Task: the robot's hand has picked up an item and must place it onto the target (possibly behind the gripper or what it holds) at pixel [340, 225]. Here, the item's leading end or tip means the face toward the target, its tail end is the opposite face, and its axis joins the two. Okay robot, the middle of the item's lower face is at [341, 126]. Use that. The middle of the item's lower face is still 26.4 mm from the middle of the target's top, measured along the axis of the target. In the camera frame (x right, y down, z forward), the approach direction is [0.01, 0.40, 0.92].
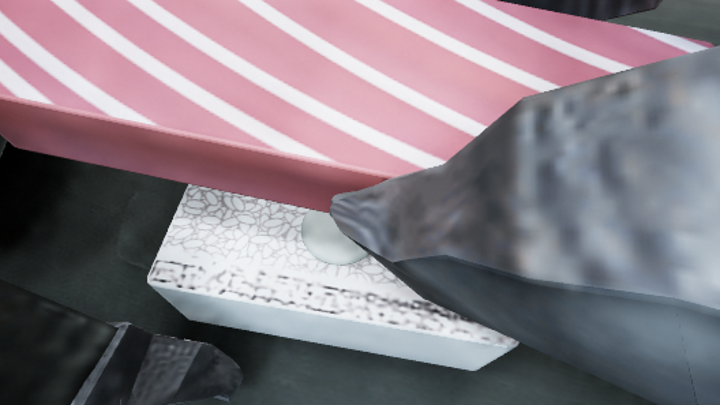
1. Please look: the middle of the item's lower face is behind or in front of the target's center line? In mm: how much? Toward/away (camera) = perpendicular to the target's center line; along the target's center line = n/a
in front, 3.0 mm
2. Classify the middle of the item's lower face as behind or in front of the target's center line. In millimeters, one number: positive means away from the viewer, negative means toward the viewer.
-3.0
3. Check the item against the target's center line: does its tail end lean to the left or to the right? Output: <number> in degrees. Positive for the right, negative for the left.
3
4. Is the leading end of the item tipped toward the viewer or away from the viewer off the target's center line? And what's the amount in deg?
away, 8 deg
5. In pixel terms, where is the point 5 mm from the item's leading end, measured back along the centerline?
[344, 94]
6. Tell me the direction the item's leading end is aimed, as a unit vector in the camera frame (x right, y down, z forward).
[-0.03, 0.27, 0.96]
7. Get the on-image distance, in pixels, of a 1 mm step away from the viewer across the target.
4.3
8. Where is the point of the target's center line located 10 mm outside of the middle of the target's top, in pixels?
[341, 192]
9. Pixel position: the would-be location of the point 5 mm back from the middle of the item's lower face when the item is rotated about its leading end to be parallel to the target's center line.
[342, 90]
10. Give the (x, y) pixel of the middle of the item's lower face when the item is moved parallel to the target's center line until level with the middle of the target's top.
[340, 238]
